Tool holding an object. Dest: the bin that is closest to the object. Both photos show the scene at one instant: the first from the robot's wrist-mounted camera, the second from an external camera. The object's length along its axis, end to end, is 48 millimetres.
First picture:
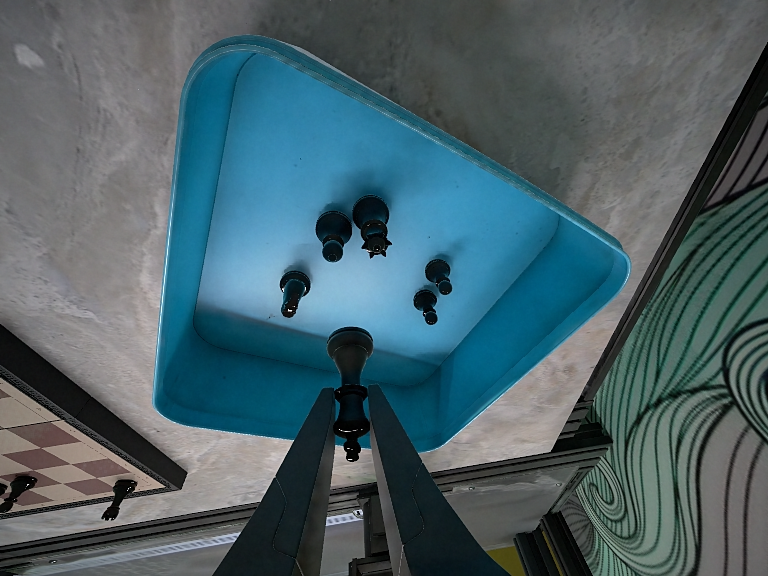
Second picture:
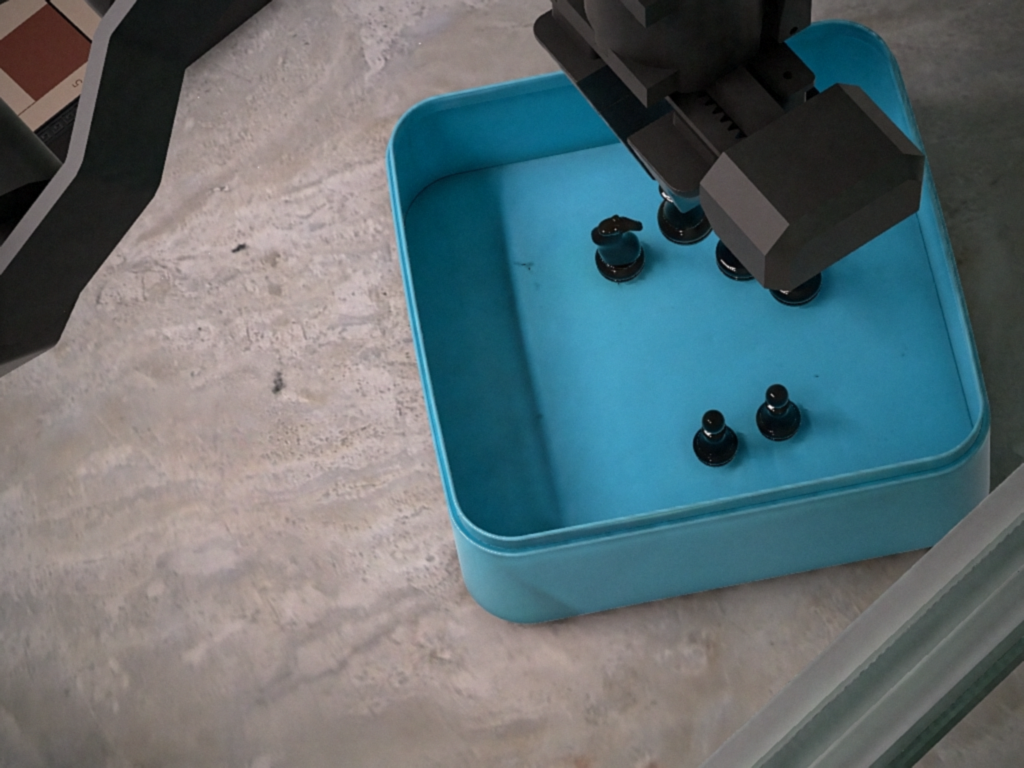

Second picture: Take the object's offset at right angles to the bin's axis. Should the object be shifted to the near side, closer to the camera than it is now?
Yes
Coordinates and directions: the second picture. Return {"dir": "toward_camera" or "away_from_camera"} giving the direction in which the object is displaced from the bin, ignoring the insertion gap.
{"dir": "away_from_camera"}
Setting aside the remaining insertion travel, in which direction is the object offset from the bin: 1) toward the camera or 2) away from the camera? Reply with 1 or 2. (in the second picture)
2
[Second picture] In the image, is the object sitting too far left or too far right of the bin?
Right
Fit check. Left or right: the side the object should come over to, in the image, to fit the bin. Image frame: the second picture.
Left
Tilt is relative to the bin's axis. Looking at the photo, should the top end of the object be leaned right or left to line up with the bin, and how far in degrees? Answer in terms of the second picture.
Right, 4°
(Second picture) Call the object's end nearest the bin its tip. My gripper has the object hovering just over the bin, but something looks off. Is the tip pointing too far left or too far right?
Too far right.
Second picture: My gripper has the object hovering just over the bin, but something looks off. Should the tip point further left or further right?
Further left.
